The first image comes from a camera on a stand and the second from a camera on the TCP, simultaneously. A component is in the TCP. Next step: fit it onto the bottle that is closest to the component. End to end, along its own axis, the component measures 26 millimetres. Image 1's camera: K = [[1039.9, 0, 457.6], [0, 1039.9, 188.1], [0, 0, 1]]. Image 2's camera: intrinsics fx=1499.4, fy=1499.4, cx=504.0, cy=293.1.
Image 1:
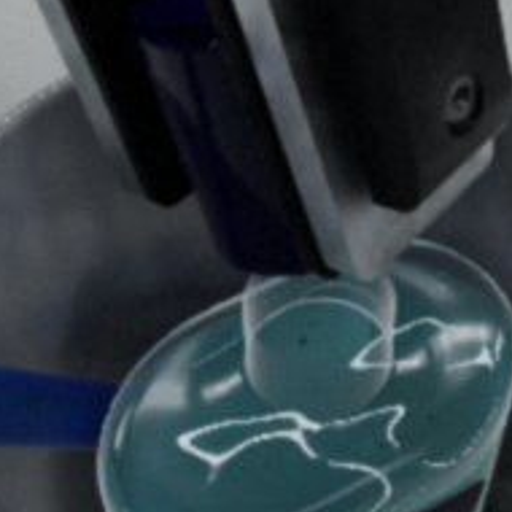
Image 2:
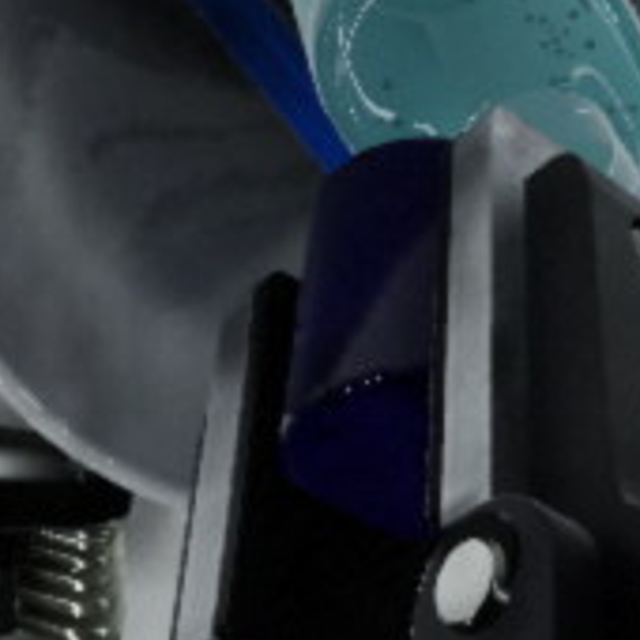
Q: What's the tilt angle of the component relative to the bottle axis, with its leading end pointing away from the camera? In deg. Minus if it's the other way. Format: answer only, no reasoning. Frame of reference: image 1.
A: -12
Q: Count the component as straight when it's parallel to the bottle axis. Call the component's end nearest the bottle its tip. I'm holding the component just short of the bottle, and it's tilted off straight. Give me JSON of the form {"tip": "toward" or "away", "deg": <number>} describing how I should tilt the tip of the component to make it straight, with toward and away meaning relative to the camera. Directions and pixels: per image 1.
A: {"tip": "away", "deg": 12}
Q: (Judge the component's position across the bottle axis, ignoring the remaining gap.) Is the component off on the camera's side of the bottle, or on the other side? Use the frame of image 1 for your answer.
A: the other side
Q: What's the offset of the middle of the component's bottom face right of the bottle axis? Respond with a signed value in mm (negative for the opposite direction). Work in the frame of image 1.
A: 0
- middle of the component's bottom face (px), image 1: (315, 210)
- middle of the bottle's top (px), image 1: (316, 355)
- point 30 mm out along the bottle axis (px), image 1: (315, 150)
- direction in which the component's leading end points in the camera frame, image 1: [0.17, 0.81, 0.56]
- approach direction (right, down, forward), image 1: [-0.09, 0.70, 0.71]
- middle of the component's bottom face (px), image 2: (434, 226)
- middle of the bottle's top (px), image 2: (537, 162)
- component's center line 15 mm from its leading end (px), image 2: (428, 353)
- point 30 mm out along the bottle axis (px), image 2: (625, 342)
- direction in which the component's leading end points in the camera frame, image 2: [0.00, -0.75, 0.67]
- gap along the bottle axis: 10 mm
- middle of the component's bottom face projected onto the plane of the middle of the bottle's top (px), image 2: (416, 174)
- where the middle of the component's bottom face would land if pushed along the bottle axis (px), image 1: (315, 268)
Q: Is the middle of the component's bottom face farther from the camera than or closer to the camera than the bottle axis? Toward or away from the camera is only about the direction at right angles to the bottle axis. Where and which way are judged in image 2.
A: closer
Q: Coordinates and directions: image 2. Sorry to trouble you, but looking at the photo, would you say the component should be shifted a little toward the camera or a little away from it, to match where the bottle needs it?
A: away
